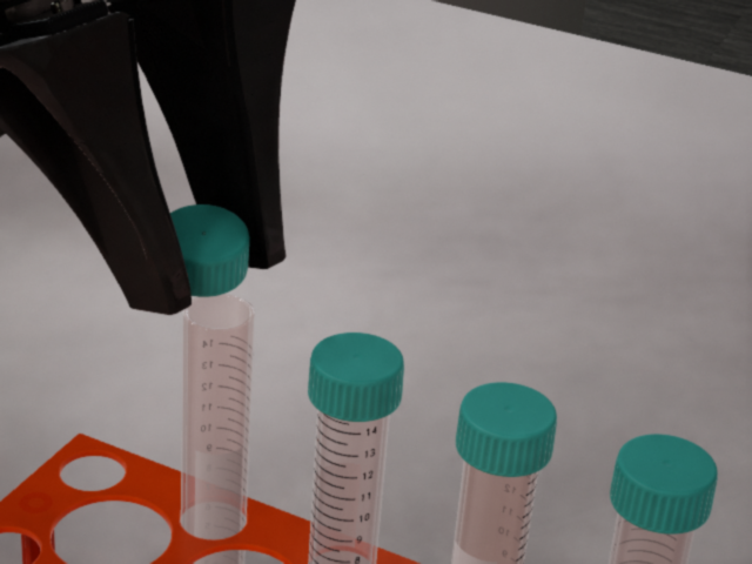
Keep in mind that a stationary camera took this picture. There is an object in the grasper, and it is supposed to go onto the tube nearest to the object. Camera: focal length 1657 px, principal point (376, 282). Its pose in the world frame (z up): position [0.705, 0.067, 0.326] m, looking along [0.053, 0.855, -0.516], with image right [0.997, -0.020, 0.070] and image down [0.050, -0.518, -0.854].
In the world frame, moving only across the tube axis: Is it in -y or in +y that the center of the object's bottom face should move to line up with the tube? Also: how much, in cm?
0.7 cm -y

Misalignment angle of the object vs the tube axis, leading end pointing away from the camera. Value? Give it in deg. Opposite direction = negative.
11

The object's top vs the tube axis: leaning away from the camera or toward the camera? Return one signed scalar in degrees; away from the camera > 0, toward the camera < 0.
-11

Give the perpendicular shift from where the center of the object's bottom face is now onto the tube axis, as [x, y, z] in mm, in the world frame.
[4.6, -7.3, 0.0]

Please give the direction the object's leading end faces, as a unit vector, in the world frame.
[-0.04, 0.19, -0.98]

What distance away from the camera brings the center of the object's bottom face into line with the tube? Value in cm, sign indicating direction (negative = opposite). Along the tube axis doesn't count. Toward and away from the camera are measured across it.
-0.8

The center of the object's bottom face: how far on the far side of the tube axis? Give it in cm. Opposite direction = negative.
0.8

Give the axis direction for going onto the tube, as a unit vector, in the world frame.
[0.00, 0.00, -1.00]

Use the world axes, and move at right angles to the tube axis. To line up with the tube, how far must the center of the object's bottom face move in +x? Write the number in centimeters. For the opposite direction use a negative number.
0.5

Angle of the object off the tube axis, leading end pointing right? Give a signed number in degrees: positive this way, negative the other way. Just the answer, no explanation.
-2

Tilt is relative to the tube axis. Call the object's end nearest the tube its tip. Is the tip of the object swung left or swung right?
It's swung left.
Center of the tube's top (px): (218, 311)
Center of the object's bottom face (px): (201, 266)
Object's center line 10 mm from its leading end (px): (203, 234)
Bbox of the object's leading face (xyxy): [155, 236, 247, 297]
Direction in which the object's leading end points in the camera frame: [-0.12, 0.73, 0.67]
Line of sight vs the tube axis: 58°
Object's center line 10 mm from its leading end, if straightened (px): (202, 229)
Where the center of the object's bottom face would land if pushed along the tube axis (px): (201, 294)
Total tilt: 11°
